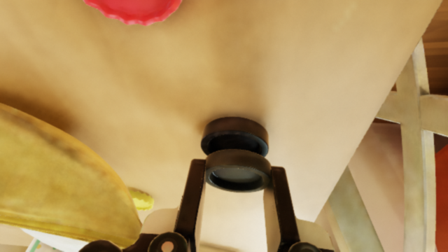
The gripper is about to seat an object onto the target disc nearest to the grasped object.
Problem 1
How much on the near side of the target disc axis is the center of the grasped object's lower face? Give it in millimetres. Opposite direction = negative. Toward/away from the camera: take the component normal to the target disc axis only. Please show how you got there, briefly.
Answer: Leading end at (237, 165), target disc at (234, 149)
Gap along the axis ≈ 4.8 mm
Pushed straight on, it lands at (238, 156)
Its miss has a component of 6.8 px to the far side
Scale that way ≈ 1.05 px/mm
Offset = 6.8 / 1.05 = 6.5 mm
=> -6.5
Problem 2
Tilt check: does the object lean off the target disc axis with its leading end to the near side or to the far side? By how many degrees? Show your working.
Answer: If it were straight, the object would be seen about 63° from end-on
It's seen about 64° from end-on
Its rear end leans 64 - 63 = 1° to the far side, so its leading end points to the near side
=> 1° to the near side
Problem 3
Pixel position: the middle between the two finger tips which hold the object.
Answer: (236, 176)
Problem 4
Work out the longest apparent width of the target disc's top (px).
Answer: 68
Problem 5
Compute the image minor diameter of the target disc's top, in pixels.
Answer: 35
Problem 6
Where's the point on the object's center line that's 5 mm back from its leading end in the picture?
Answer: (236, 175)
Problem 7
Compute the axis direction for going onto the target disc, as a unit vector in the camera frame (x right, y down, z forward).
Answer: [0.09, -0.81, 0.58]
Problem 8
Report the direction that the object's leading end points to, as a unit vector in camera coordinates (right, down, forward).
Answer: [0.11, -0.82, 0.57]
